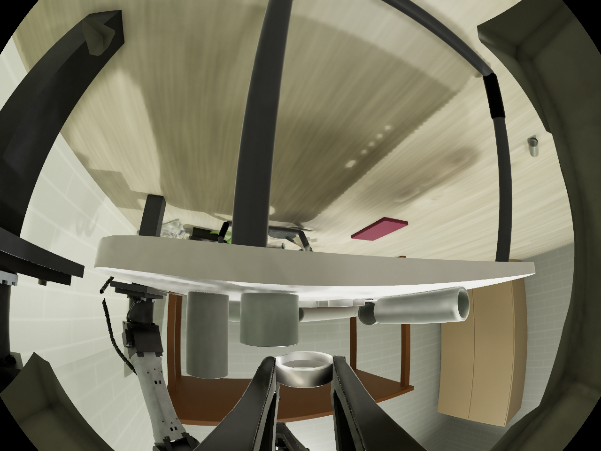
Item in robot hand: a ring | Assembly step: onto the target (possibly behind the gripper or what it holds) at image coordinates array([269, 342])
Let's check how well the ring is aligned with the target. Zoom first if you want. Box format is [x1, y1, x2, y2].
[190, 211, 430, 451]
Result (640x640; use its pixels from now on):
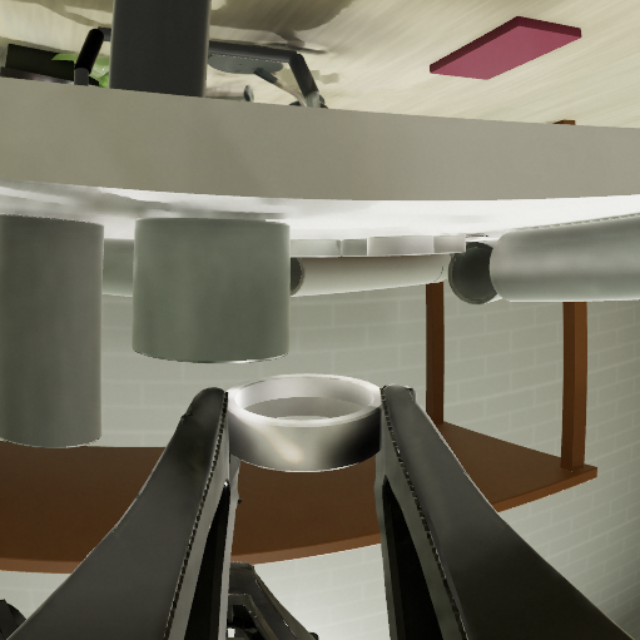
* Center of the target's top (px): (210, 350)
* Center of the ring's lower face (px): (304, 396)
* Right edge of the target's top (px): (290, 352)
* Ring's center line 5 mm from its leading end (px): (304, 423)
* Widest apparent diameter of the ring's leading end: 165 px
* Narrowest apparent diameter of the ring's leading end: 51 px
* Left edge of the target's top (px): (132, 346)
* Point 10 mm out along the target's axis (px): (210, 407)
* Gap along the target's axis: 7 mm
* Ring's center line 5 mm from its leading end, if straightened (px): (304, 425)
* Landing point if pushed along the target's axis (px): (304, 356)
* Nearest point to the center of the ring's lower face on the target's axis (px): (210, 389)
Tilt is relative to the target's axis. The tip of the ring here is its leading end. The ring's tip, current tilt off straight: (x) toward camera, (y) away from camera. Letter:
x
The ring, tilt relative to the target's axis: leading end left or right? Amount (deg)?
Left, 1°
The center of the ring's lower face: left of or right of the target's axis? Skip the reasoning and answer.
Right
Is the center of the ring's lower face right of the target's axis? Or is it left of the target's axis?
Right
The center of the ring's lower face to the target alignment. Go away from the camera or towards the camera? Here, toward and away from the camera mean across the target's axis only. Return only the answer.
Away
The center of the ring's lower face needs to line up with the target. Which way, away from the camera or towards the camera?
Away
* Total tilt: 6°
